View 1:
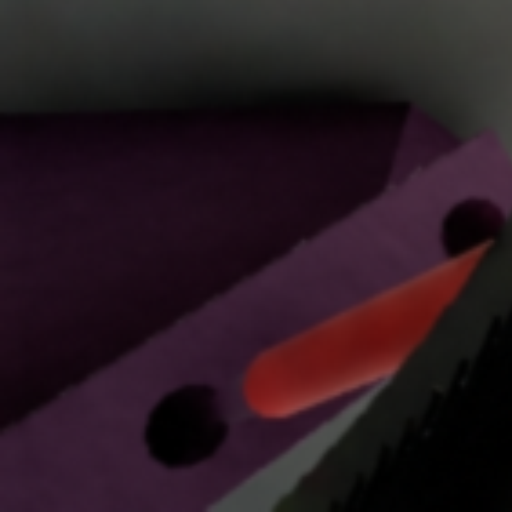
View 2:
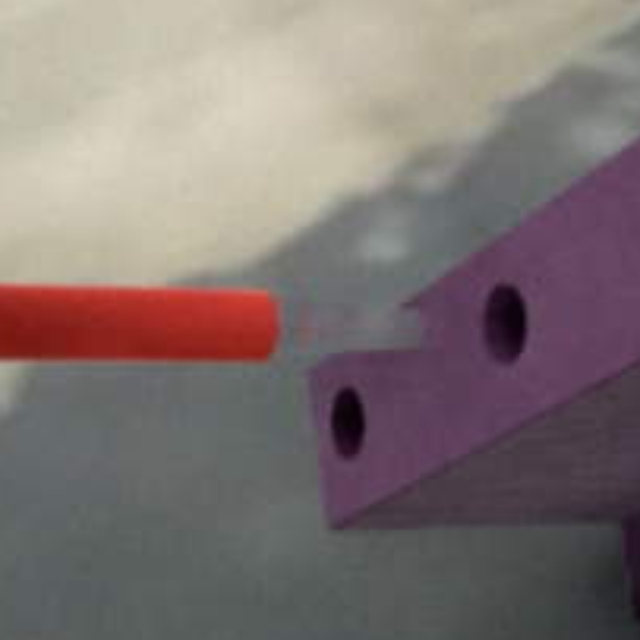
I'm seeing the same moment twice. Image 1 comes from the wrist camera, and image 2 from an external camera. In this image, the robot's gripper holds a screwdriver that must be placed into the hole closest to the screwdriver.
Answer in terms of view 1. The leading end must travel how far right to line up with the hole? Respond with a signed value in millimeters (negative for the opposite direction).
-1.3
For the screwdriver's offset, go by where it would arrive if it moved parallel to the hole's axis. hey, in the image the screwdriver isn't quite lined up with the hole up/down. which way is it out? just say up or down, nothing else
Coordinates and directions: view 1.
up
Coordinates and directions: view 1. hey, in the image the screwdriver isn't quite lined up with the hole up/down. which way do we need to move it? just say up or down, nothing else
down
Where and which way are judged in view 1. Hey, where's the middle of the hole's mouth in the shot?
[188, 425]
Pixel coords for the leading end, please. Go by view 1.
[229, 403]
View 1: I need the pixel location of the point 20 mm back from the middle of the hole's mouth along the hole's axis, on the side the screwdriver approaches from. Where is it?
[250, 397]
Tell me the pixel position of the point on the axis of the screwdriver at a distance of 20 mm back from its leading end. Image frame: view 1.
[302, 371]
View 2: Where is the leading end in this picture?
[417, 328]
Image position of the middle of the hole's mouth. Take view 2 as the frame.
[504, 324]
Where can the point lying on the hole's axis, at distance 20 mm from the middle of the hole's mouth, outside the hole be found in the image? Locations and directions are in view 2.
[293, 321]
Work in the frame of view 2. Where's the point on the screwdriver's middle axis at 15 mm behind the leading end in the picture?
[254, 326]
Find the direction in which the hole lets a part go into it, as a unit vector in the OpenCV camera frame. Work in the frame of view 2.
[0.90, 0.05, 0.44]
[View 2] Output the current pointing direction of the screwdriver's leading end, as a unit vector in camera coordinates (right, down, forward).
[0.91, 0.05, 0.42]
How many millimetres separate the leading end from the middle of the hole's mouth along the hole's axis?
7.6 mm
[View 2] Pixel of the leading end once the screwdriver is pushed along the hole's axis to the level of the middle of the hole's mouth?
[494, 329]
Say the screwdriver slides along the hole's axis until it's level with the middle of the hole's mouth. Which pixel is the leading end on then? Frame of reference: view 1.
[207, 413]
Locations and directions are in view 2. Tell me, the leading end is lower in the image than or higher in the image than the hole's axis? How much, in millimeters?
Lower, 0.5 mm
